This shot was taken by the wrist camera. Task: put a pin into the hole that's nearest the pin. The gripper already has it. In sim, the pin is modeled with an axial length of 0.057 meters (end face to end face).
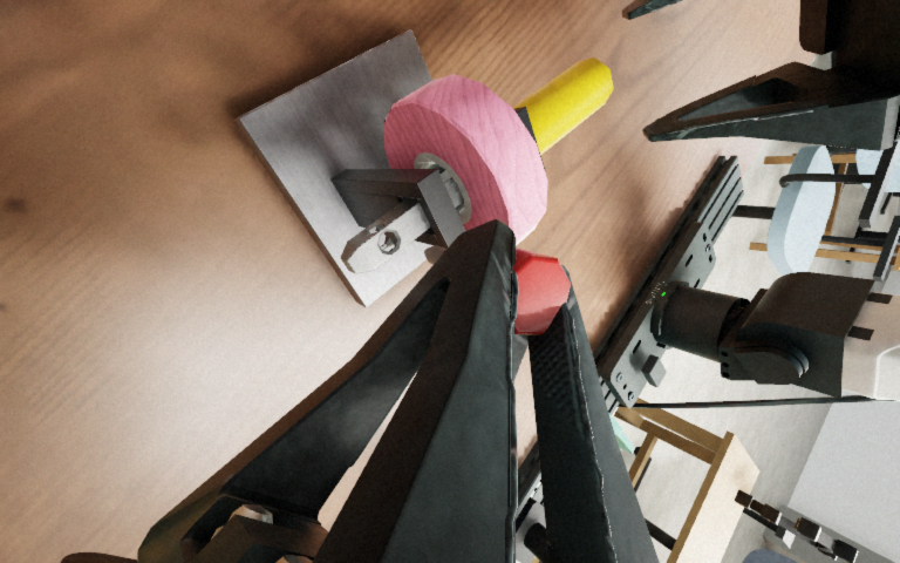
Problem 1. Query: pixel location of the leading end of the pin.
[427, 252]
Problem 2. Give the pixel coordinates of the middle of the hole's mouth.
[389, 241]
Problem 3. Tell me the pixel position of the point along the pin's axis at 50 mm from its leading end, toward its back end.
[517, 288]
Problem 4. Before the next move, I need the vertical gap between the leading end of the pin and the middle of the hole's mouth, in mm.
25.4 mm
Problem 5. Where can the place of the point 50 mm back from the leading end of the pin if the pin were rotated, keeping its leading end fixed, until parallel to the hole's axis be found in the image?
[556, 288]
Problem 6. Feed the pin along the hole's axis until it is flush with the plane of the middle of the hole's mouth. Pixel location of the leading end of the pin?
[388, 240]
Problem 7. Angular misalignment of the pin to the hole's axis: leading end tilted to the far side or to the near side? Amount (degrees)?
far side, 12 degrees
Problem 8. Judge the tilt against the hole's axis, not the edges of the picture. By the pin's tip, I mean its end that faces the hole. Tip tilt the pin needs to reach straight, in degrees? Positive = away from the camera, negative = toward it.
-12°
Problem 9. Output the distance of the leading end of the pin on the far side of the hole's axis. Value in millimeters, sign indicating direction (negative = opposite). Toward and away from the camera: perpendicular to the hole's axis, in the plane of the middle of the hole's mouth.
-0.4
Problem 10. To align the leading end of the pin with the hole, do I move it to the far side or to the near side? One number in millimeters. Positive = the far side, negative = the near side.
0.4
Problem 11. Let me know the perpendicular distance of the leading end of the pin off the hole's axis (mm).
0.5 mm
